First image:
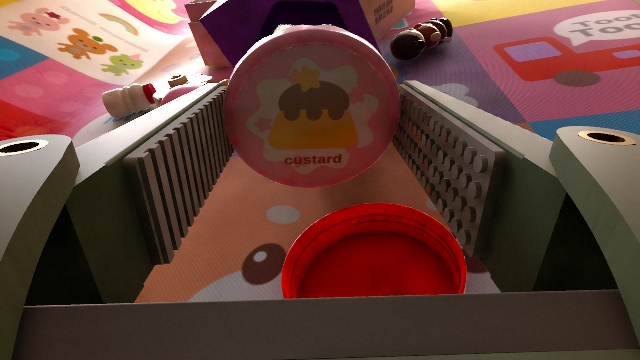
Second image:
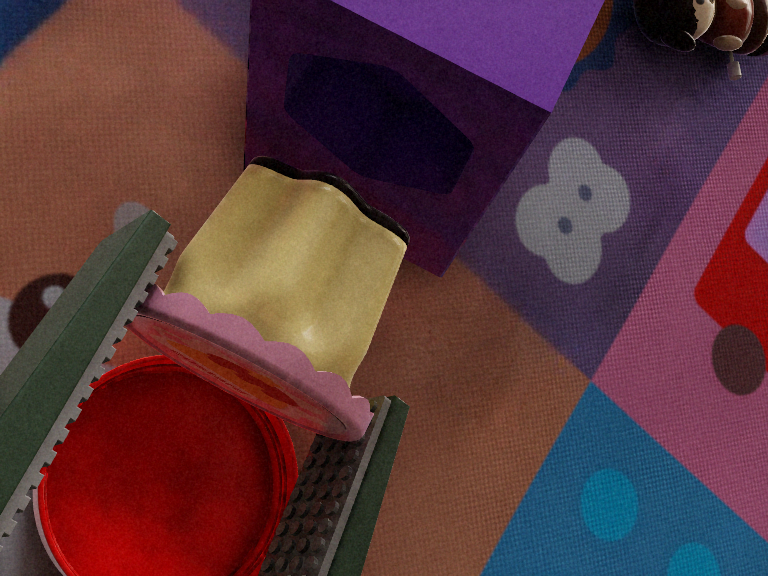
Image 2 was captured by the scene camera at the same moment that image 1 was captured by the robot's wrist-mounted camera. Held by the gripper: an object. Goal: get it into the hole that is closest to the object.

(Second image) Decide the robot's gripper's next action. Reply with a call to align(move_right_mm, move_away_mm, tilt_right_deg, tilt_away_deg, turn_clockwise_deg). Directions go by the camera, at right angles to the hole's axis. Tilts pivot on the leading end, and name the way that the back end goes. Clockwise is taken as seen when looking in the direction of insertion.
align(-0.2, 0.7, 0, -4, 0)

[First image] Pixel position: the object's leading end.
(306, 70)

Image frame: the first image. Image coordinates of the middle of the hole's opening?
(304, 54)

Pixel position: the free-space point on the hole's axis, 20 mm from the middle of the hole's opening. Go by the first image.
(306, 69)

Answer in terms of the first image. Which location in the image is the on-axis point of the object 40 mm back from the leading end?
(313, 119)

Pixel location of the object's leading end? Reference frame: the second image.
(330, 208)

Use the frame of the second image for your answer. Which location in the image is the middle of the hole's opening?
(374, 127)

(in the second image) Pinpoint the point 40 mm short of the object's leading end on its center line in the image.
(243, 367)

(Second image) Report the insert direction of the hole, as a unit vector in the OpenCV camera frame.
[0.43, -0.83, 0.35]

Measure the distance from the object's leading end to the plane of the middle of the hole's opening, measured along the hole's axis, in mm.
23 mm

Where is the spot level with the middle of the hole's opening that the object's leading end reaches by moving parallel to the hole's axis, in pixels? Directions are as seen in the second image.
(376, 127)

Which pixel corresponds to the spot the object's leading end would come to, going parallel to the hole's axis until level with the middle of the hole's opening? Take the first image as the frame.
(304, 53)
